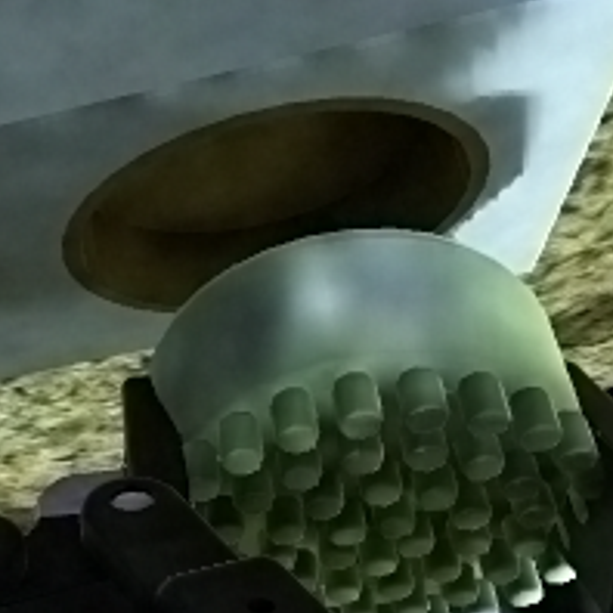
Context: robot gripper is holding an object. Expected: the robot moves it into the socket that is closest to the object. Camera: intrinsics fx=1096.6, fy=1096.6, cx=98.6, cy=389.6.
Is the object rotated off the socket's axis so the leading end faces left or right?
Right

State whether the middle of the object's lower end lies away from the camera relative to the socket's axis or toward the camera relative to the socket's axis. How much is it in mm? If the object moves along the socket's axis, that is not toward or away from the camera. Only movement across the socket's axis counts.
Away, 5.8 mm

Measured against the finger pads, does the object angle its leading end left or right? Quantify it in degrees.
0.0°

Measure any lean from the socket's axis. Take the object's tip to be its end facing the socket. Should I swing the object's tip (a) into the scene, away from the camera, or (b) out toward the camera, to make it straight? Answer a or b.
b

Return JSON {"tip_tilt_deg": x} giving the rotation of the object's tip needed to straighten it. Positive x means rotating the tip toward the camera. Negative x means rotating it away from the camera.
{"tip_tilt_deg": 20.3}

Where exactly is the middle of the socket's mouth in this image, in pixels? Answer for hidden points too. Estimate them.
(272, 224)

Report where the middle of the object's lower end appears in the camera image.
(338, 359)

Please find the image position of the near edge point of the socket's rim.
(246, 124)

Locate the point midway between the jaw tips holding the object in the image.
(338, 417)

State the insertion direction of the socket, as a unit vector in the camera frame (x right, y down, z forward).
[-0.14, -0.93, 0.33]

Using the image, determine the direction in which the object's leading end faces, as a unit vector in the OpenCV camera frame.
[-0.01, -0.78, 0.63]

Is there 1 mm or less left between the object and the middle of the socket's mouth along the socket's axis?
No

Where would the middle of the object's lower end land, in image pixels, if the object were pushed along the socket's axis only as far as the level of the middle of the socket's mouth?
(308, 231)

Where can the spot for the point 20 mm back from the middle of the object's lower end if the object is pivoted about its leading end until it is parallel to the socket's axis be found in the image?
(367, 481)
